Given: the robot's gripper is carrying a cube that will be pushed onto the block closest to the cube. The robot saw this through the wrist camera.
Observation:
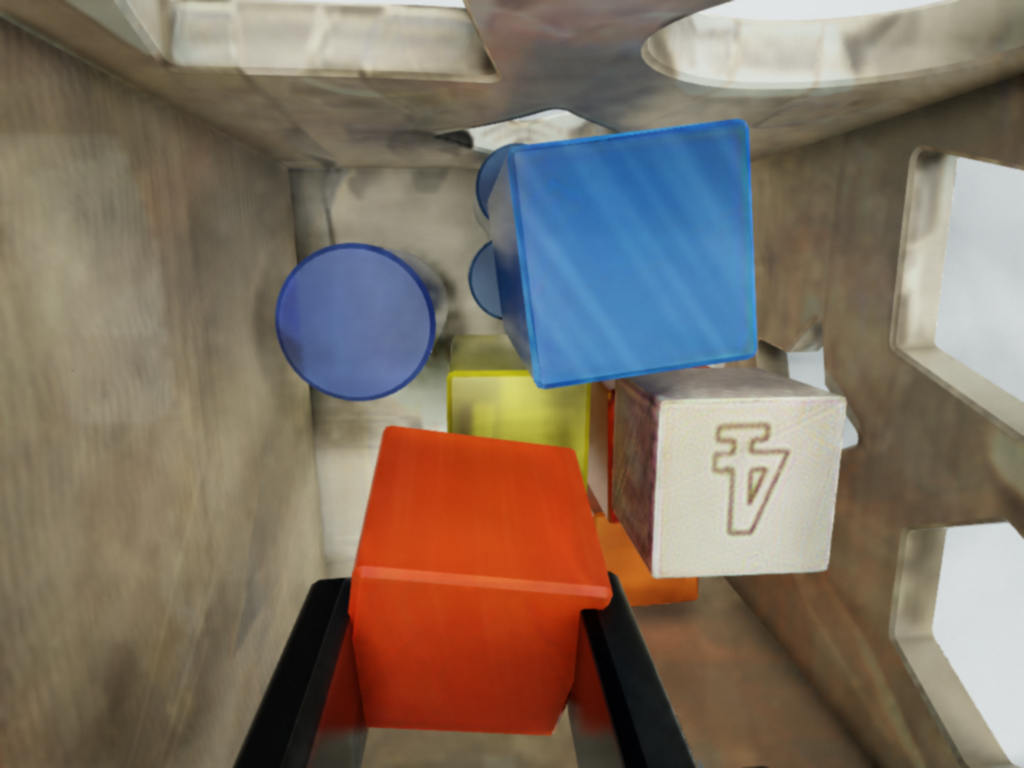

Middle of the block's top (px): (519, 441)
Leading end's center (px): (467, 507)
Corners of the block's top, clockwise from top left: (445, 371), (593, 370), (588, 507), (447, 511)
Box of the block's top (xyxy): [445, 370, 593, 511]
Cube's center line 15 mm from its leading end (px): (467, 582)
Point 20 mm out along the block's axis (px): (530, 479)
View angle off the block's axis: 18°
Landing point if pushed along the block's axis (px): (466, 459)
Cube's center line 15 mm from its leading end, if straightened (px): (467, 553)
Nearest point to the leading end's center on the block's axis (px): (532, 485)
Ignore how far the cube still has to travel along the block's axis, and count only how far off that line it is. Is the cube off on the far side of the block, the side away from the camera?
Yes
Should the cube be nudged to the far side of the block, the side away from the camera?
No
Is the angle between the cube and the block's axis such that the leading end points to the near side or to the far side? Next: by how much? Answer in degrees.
18° to the near side
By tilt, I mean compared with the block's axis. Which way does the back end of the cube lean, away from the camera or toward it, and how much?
Away from the camera, 18 degrees.
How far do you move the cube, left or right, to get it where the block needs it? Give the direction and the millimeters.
10.7 mm right
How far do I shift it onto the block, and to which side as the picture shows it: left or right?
10.7 mm to the right
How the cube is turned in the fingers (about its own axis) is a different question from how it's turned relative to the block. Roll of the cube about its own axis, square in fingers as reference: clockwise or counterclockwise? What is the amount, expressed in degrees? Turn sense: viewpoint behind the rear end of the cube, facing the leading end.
10° clockwise
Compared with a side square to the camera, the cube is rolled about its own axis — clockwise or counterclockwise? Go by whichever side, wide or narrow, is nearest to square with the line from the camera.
Clockwise
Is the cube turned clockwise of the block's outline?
Yes.
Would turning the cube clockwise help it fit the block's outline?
No.
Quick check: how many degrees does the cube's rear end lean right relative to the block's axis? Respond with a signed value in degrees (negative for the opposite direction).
-3
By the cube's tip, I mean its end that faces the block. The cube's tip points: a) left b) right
b
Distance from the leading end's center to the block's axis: 10.9 mm
